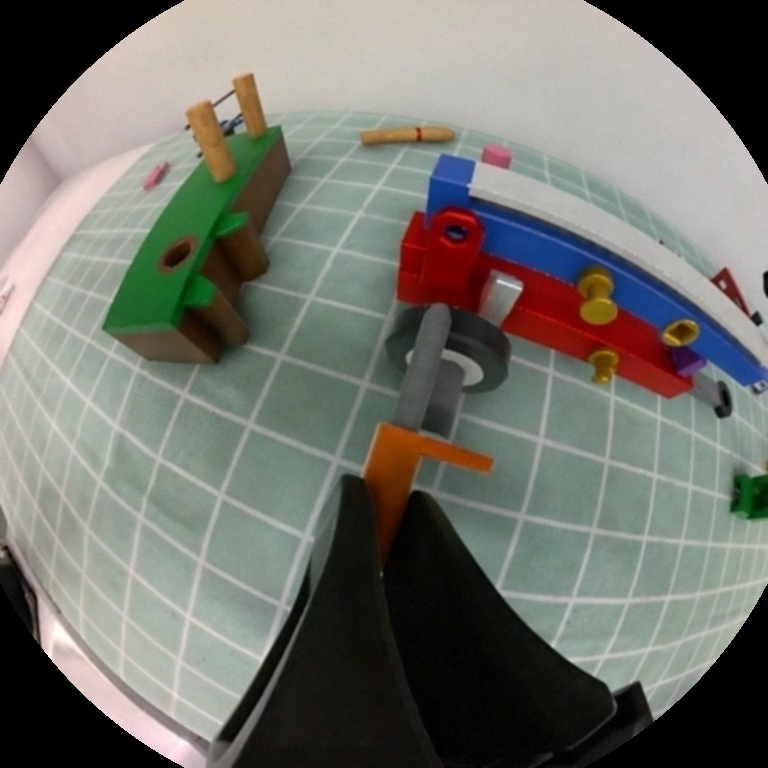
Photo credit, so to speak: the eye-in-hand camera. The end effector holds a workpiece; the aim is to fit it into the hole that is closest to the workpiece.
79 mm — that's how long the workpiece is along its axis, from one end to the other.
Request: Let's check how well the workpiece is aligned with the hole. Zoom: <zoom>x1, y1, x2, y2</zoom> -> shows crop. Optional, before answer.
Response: <zoom>330, 180, 570, 420</zoom>
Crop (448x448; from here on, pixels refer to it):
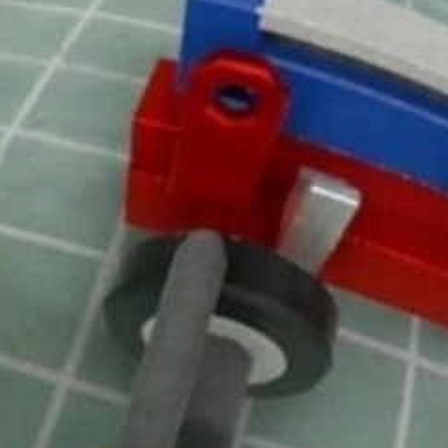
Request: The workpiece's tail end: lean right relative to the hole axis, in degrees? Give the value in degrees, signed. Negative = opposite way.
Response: -1
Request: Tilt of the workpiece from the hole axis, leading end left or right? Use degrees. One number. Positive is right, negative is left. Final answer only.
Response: 1
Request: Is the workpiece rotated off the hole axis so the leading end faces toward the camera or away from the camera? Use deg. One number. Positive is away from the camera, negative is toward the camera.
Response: -9
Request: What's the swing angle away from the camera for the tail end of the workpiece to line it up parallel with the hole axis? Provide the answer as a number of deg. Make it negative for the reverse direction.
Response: -9
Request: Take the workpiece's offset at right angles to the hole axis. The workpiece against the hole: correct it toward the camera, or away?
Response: toward the camera
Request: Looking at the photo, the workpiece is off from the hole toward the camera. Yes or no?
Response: No
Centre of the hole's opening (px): (233, 105)
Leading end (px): (207, 236)
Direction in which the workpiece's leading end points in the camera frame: [0.31, -0.94, 0.16]
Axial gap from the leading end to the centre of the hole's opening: 29.2 mm
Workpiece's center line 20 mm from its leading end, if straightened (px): (176, 347)
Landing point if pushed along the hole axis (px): (238, 117)
